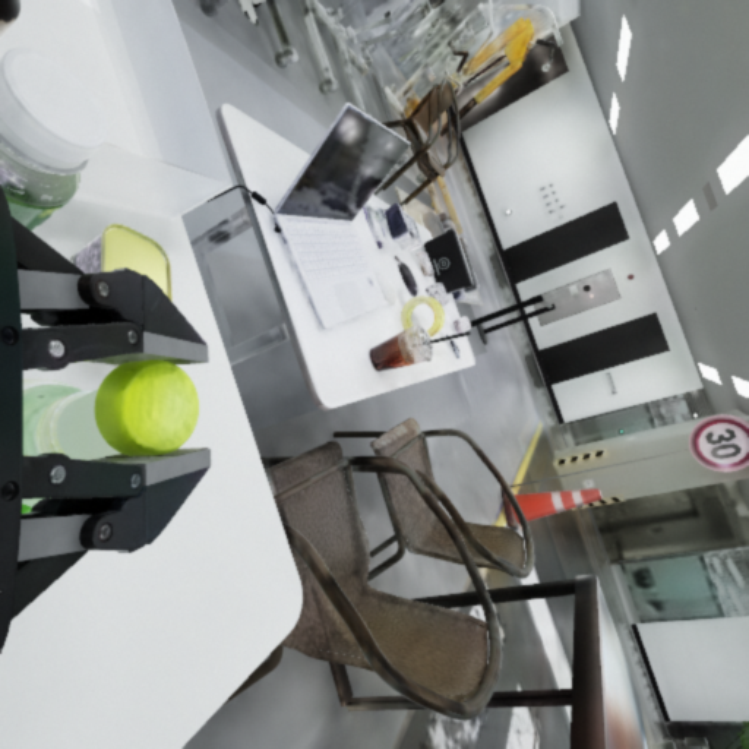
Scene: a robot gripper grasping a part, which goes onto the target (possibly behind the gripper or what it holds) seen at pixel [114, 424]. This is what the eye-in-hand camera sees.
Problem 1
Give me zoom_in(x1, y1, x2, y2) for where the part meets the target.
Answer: zoom_in(50, 290, 250, 490)
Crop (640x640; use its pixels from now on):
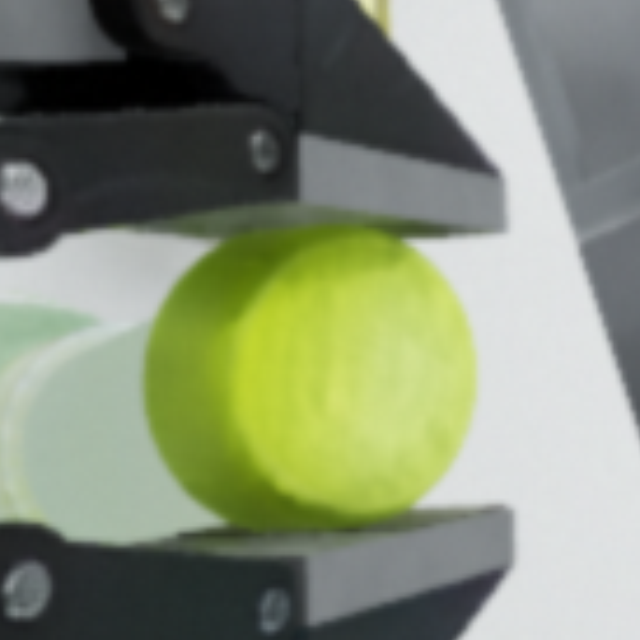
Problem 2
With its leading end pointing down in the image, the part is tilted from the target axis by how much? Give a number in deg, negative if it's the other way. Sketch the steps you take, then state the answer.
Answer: Leading end at (288, 379)
10 mm back along its center line: (358, 374)
If it were straight, that would be at (353, 351)
The difference has a component of 23.0 px down in the image
At about 10.2 px/mm, that's 23.0 / 10.2 = 2.3 mm
Its tail end leans asin(2.3 / 10) = 13° that way, so its leading end points up in the image
Answer: -13
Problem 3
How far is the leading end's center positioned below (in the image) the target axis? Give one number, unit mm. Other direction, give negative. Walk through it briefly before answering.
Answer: Leading end at (288, 379), target at (207, 430)
Gap along the axis ≈ 13.7 mm
Pushed straight on, it lands at (206, 415)
Its miss has a component of 14.5 px up in the image
Scale that way ≈ 9.56 px/mm
Offset = 14.5 / 9.56 = 1.5 mm
Answer: -1.5
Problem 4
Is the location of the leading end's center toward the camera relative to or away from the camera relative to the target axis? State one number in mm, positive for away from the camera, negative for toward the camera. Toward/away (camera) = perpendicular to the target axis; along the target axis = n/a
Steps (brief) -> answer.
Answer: Leading end at (288, 379), target at (207, 430)
Gap along the axis ≈ 13.7 mm
Pushed straight on, it lands at (206, 415)
Its miss has a component of 6.2 px away from the camera
Scale that way ≈ 8.81 px/mm
Offset = 6.2 / 8.81 = 0.7 mm
Answer: 0.7
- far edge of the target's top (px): (306, 387)
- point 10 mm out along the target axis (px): (267, 404)
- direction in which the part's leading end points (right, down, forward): [-0.90, 0.08, 0.42]
